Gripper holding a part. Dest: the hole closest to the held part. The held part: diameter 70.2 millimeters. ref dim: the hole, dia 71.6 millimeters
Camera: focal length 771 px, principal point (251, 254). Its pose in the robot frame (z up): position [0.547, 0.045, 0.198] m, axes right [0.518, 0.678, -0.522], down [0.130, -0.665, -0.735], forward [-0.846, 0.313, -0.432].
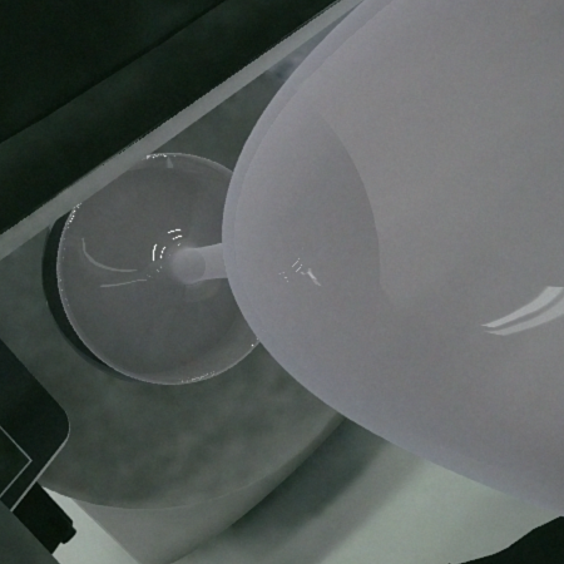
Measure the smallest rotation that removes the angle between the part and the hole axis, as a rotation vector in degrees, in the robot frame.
[1, -2, -3]

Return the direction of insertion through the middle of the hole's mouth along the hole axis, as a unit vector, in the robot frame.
[-0.94, 0.11, -0.32]

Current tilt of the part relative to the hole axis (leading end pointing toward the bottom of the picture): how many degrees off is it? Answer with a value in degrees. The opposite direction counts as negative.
1

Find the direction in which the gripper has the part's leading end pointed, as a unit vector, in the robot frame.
[-0.96, 0.04, -0.28]

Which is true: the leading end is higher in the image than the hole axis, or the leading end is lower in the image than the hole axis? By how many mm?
Higher, 0.2 mm

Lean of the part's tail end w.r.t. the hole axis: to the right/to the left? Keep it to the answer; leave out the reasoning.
Right

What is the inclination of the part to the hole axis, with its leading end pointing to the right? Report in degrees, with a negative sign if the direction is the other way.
-4

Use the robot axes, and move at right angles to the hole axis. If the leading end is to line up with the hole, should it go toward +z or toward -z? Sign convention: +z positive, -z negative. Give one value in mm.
2.1
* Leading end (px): (174, 268)
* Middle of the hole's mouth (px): (161, 268)
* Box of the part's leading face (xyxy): [57, 155, 280, 383]
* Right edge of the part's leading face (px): (281, 269)
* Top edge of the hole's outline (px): (161, 153)
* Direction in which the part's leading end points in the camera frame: [-0.32, 0.05, 0.95]
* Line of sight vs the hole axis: 8 degrees
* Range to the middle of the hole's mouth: 24.0 cm
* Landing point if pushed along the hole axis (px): (172, 268)
